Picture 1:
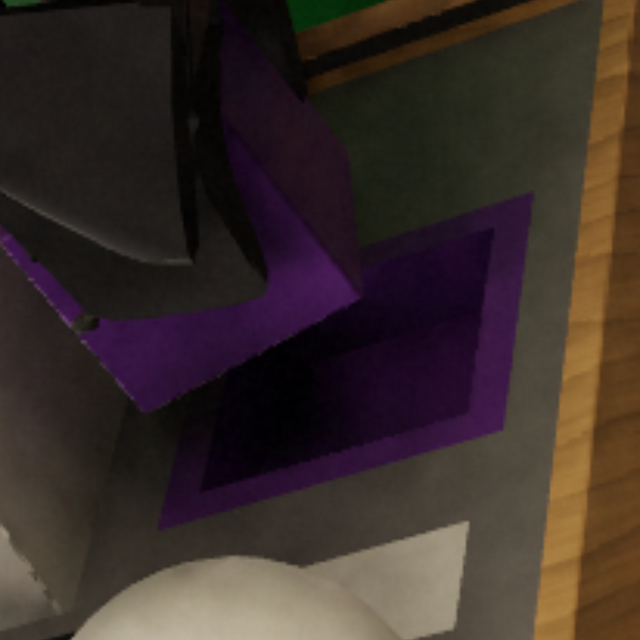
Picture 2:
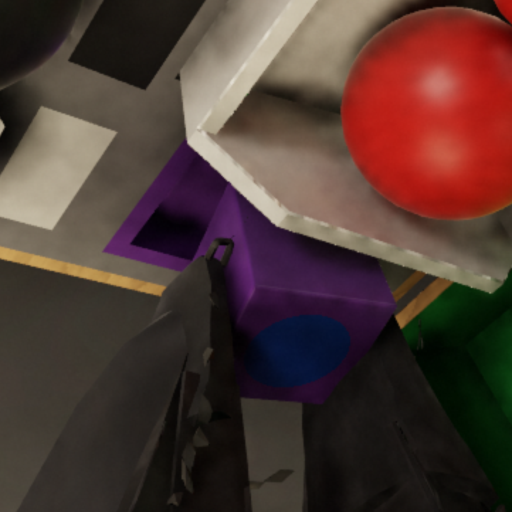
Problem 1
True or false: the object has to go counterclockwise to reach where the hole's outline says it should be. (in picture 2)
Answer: False.
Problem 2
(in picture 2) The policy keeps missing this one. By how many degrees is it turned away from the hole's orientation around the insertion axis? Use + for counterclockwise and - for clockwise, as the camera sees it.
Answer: 11°
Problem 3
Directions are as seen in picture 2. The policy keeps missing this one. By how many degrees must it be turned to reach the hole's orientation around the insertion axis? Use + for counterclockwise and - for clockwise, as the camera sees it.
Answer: -11°
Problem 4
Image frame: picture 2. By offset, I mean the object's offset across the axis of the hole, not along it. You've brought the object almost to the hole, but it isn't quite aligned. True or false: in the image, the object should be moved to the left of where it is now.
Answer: True
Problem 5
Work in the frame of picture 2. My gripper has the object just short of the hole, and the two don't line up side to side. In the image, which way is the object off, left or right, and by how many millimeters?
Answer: Right, 6 mm
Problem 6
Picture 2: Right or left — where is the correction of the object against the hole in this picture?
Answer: Left
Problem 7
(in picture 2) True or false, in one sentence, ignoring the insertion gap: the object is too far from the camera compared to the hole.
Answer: False, it is not too far from the camera.
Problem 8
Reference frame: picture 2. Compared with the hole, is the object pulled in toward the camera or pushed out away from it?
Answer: Pulled in
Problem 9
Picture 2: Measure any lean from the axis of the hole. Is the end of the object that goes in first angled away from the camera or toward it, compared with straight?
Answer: away
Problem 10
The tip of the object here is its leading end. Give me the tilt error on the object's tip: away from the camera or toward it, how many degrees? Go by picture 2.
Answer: Away from the camera, 6°
